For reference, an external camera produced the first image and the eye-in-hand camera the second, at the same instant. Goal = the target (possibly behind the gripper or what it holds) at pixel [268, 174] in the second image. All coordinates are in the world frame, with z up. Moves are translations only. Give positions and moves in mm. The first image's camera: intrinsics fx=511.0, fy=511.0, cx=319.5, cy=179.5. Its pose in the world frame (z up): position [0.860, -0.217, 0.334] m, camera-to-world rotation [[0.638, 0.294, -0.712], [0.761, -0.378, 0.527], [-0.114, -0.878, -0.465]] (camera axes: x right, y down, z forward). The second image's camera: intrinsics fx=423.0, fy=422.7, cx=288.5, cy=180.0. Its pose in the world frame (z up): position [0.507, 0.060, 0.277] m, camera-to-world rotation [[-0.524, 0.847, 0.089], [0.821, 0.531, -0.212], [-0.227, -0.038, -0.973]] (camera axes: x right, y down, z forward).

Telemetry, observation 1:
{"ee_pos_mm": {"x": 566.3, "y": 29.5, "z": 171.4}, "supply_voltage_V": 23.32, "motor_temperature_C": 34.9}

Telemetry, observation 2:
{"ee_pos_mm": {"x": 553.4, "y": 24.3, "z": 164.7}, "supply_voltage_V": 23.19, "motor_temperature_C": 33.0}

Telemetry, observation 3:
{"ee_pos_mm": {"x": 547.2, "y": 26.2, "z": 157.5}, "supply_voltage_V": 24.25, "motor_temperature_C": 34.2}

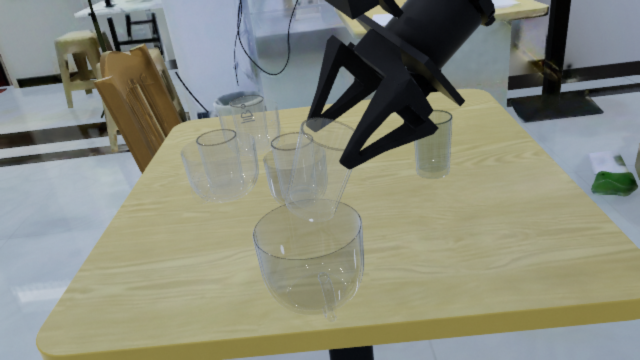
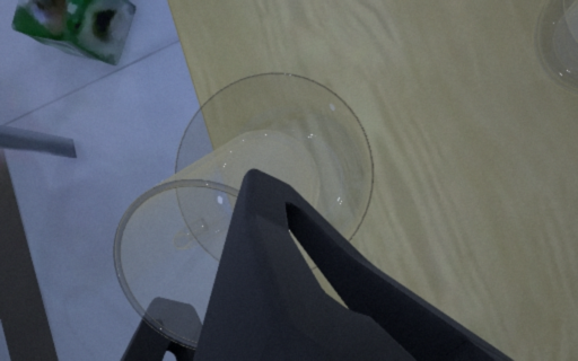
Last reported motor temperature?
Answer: 34.2 C

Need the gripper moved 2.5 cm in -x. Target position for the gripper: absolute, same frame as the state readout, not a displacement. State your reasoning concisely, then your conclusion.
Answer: Now at {"x": 547.2, "y": 26.2, "z": 157.5}
Move by {"x": -25.0, "y": 0.0, "z": 0.0}
x: 547.2 - 25.0 = 522.2
y: 26.2 + 0.0 = 26.2
z: 157.5 + 0.0 = 157.5
=> {"x": 522.2, "y": 26.2, "z": 157.5}

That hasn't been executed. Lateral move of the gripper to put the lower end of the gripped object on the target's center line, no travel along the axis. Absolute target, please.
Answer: {"x": 546.5, "y": 20.2, "z": 157.5}

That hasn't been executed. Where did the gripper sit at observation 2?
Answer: {"x": 553.4, "y": 24.3, "z": 164.7}

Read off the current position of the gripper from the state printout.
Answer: {"x": 547.2, "y": 26.2, "z": 157.5}
